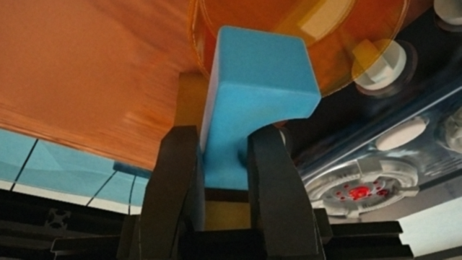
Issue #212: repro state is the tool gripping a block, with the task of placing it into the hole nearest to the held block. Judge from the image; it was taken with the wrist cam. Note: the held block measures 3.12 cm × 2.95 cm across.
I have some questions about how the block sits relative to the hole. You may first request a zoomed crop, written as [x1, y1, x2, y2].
[120, 0, 380, 260]
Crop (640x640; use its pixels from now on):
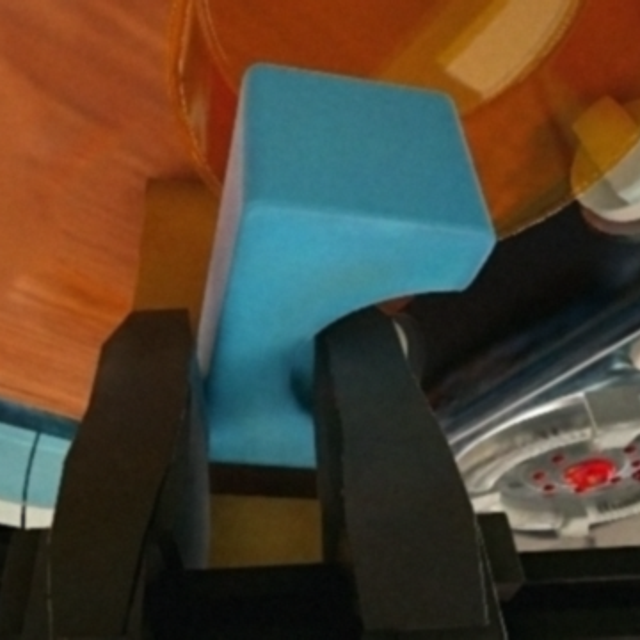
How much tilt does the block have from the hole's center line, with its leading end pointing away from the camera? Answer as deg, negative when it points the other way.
1
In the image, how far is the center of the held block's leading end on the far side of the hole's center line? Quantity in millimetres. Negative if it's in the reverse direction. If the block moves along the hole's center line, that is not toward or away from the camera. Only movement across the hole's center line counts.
3.5
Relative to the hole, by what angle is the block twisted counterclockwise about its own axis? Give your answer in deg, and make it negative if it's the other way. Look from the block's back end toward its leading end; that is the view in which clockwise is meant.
-1
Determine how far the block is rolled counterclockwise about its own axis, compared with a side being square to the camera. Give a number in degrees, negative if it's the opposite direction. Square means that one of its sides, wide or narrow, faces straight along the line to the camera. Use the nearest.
18
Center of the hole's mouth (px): [262, 422]
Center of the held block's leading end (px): [271, 400]
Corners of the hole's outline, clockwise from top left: [182, 351], [334, 365], [350, 501], [175, 492]
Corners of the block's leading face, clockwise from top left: [198, 334], [339, 347], [352, 473], [191, 462]
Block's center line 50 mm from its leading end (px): [336, 220]
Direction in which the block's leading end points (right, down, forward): [-0.19, 0.61, 0.77]
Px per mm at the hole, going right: 5.0
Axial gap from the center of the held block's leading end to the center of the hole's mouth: 3.4 mm
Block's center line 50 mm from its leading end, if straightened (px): [342, 219]
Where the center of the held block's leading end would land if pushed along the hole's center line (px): [268, 409]
